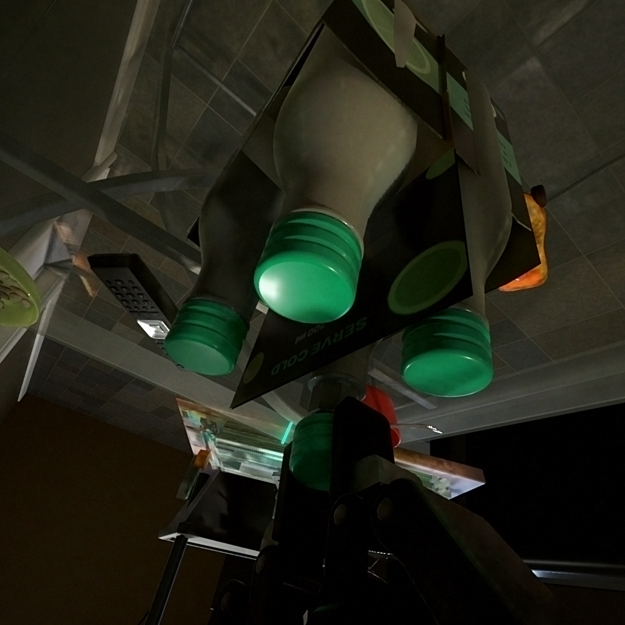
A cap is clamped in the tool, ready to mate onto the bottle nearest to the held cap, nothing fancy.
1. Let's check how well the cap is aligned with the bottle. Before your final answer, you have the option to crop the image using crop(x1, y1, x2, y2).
crop(260, 390, 400, 530)
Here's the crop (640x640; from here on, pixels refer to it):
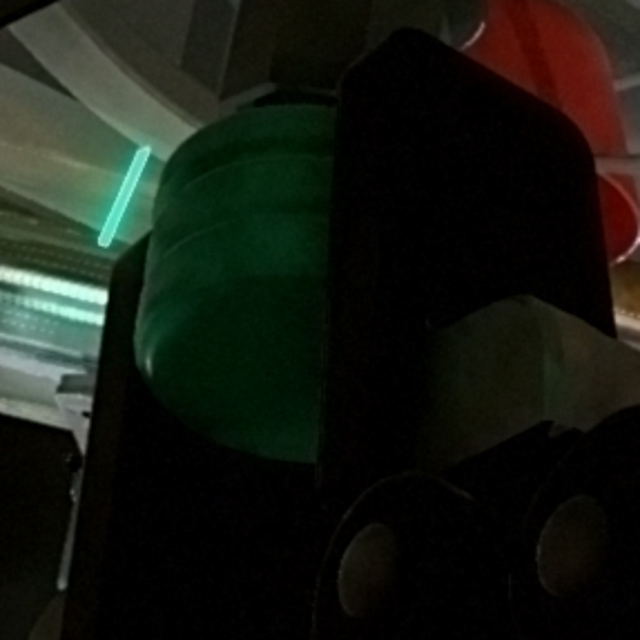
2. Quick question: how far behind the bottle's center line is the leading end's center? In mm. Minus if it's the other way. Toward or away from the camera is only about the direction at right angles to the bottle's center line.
-9.4
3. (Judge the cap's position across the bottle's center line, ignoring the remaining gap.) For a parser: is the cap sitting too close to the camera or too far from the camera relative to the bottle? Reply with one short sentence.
It is too close to the camera.
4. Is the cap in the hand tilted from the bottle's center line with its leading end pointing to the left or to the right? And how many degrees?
left, 5°
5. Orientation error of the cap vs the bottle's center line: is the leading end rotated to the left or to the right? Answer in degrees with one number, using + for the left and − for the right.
5
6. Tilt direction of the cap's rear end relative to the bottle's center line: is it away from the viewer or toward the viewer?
toward
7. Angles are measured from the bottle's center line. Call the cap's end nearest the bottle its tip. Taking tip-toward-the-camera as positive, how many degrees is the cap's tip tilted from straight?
-17 degrees
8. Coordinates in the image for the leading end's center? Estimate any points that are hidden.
[311, 204]
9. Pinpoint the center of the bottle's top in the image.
[325, 133]
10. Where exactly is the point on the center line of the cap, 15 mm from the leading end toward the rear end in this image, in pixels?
[299, 372]
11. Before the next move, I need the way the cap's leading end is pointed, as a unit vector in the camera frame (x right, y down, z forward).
[0.09, -0.58, 0.81]
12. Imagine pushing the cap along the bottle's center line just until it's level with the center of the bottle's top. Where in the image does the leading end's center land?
[331, 90]
